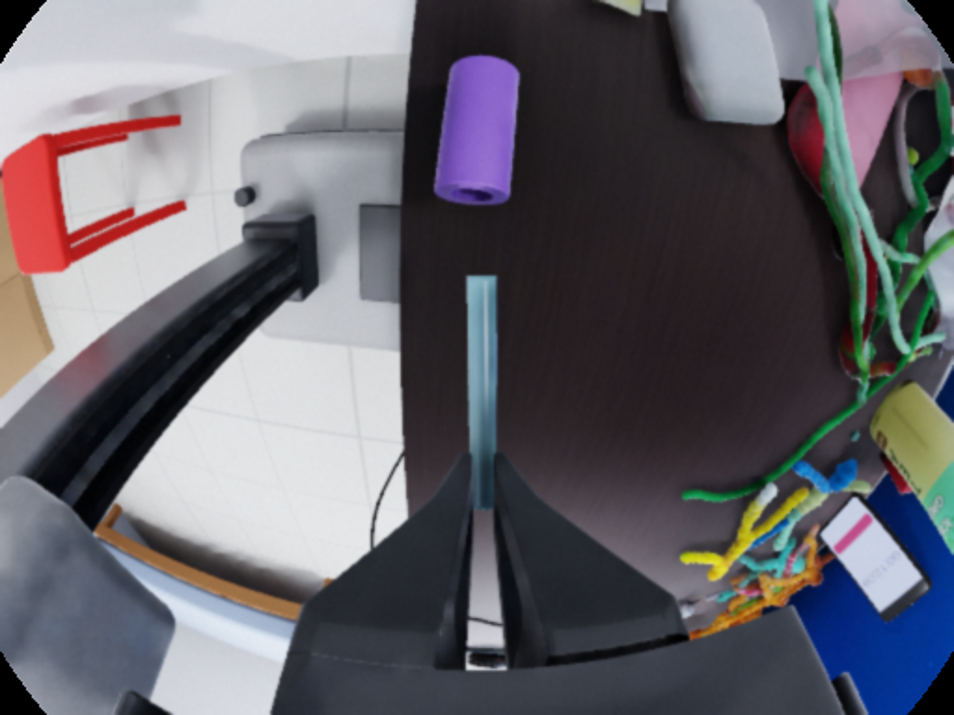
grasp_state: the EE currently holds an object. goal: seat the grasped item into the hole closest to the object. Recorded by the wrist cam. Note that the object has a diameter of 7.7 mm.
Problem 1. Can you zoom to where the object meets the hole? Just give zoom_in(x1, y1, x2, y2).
zoom_in(360, 130, 600, 370)
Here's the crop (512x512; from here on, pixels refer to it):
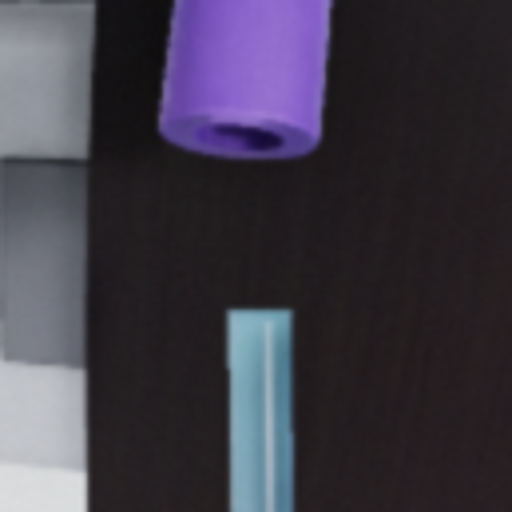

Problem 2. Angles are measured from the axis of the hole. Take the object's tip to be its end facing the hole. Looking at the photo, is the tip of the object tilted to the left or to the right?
To the left.

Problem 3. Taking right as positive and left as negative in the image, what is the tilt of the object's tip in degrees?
-6°

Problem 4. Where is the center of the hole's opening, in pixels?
(238, 138)

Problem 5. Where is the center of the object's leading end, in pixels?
(260, 311)

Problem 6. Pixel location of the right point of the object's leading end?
(291, 310)

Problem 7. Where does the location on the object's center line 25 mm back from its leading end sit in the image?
(261, 508)

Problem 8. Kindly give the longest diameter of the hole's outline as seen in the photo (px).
92 px

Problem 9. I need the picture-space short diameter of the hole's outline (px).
26 px

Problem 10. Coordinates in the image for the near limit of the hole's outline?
(238, 124)

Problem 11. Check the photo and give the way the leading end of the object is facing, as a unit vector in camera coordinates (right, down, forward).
[-0.01, -0.98, -0.20]

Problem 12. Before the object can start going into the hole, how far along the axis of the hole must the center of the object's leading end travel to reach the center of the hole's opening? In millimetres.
22 mm

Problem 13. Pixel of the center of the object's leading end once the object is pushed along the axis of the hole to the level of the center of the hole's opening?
(275, 141)

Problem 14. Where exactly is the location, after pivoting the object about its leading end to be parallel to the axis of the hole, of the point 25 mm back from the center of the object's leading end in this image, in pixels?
(241, 510)

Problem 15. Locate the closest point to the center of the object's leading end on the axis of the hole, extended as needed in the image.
(222, 307)
